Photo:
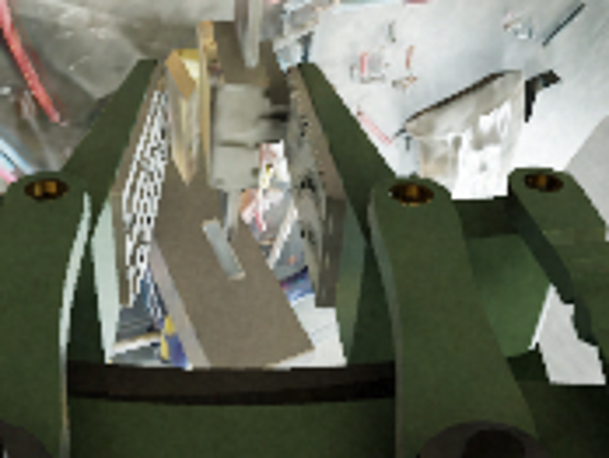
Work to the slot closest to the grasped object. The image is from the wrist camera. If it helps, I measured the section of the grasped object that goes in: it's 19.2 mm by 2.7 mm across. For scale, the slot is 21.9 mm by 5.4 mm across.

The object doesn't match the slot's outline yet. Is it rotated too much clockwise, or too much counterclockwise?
It's rotated too much clockwise.
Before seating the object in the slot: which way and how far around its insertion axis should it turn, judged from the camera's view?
counterclockwise 14°
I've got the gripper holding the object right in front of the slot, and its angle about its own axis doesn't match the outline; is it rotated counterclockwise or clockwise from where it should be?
It's rotated 14° clockwise from where it should be.
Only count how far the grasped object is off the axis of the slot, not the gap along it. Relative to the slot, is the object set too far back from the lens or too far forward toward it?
Too far forward toward the lens, 3.5 mm.
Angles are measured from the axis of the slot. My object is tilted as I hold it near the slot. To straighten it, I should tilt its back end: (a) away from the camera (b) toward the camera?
b
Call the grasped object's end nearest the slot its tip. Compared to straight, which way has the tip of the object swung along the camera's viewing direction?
Toward the camera
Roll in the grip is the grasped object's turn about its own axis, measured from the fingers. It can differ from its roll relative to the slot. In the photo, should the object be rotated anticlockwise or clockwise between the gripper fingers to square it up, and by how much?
It should be rotated 9° clockwise between the fingers.
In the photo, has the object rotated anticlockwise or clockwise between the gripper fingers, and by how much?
It has rotated 9° anticlockwise between the fingers.
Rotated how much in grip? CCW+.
+9°
